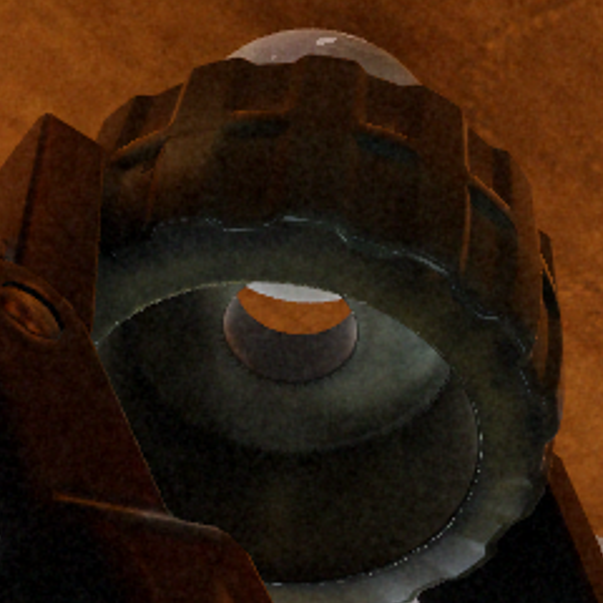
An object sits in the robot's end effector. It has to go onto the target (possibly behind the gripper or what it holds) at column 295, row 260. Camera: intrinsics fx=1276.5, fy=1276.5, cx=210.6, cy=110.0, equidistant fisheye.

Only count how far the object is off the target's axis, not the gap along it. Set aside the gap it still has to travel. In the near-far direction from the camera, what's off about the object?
It's too near the camera.
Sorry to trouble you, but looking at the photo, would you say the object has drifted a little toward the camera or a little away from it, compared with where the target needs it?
toward
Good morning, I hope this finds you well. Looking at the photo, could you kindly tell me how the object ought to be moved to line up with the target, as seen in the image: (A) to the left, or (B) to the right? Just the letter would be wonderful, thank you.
A
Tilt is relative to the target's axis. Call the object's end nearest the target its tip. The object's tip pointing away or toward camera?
away
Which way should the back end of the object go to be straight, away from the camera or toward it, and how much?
Away from the camera, 10 degrees.
